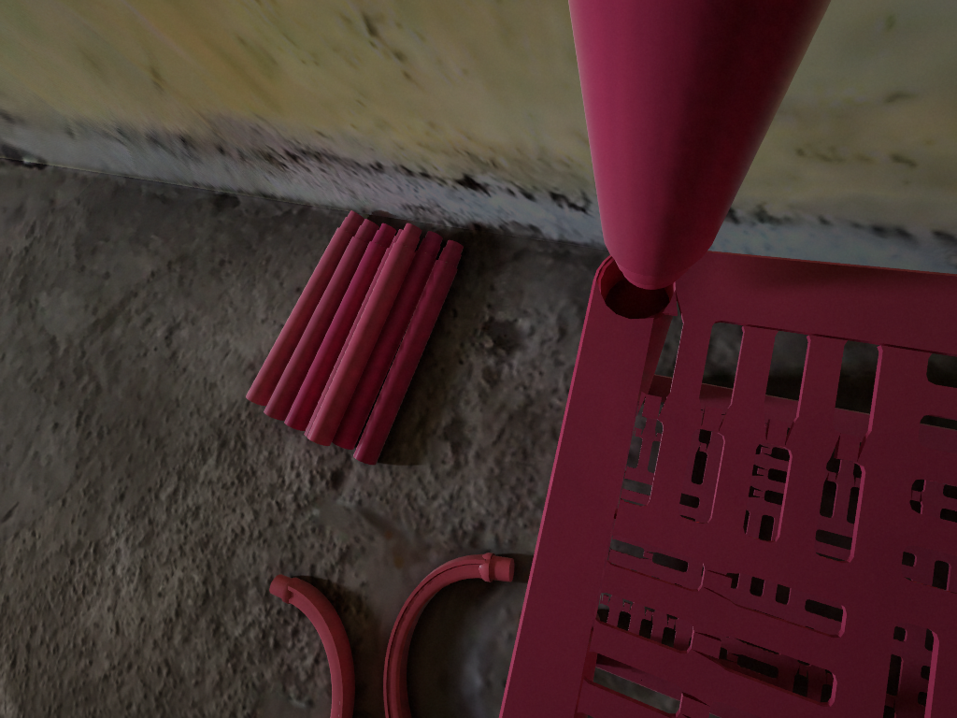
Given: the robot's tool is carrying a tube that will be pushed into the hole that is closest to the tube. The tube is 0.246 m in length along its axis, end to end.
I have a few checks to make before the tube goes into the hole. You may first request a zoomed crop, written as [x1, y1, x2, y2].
[570, 90, 850, 370]
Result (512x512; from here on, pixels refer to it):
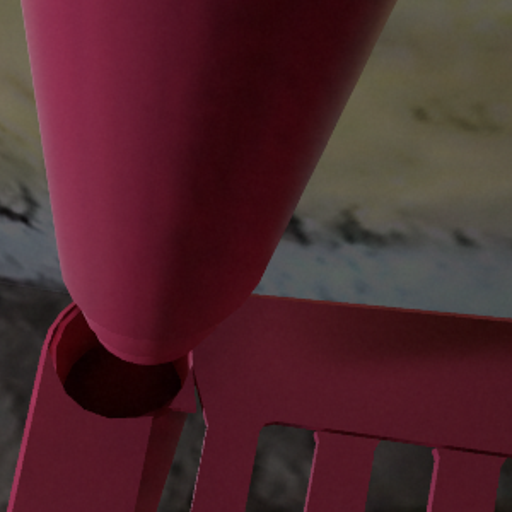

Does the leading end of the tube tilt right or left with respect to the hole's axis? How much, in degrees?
0°

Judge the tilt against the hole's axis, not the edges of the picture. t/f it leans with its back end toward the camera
true

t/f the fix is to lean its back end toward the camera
false

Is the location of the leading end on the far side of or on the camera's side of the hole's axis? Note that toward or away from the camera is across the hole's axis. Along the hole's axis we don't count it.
far side

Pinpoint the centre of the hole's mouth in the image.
(122, 356)

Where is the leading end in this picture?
(151, 307)

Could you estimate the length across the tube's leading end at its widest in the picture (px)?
127 px

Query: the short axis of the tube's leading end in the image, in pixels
113 px

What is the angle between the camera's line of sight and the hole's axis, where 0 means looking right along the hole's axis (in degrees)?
19°

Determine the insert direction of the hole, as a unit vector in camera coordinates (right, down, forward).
[0.31, 0.18, 0.93]

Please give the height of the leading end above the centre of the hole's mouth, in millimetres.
10.7 mm

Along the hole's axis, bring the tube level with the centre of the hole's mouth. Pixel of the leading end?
(148, 332)
